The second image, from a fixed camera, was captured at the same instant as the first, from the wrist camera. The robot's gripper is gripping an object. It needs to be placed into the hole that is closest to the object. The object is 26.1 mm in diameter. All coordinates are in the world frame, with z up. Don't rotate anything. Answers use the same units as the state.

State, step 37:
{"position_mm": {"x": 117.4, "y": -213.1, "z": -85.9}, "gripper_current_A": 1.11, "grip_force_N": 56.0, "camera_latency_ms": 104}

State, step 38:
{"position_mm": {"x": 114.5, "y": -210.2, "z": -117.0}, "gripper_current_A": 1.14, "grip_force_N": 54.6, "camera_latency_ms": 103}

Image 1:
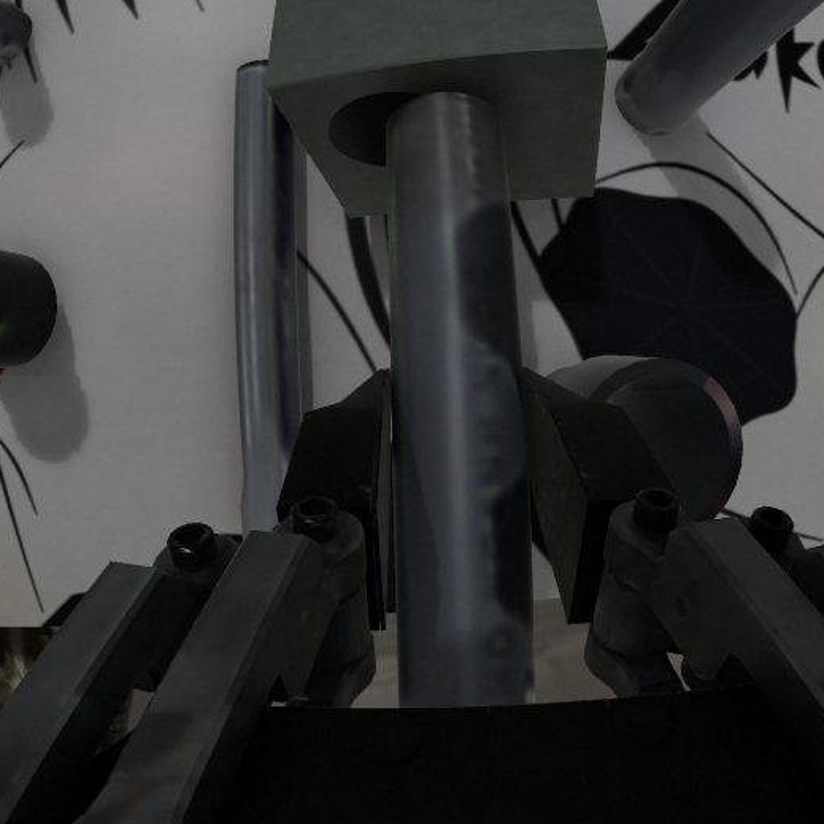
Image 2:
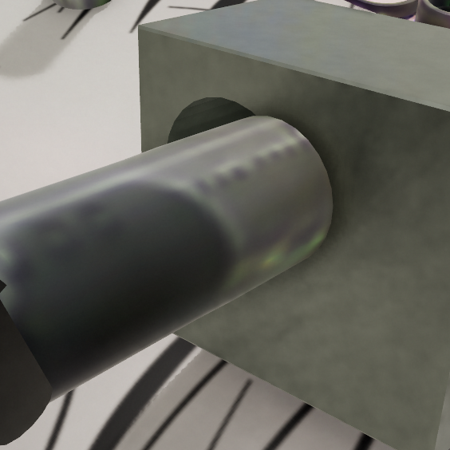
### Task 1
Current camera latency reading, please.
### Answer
103 ms
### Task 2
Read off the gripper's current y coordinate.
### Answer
-210.2
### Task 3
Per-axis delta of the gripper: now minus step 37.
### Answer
{"x": -2.9, "y": 2.9, "z": -31.1}
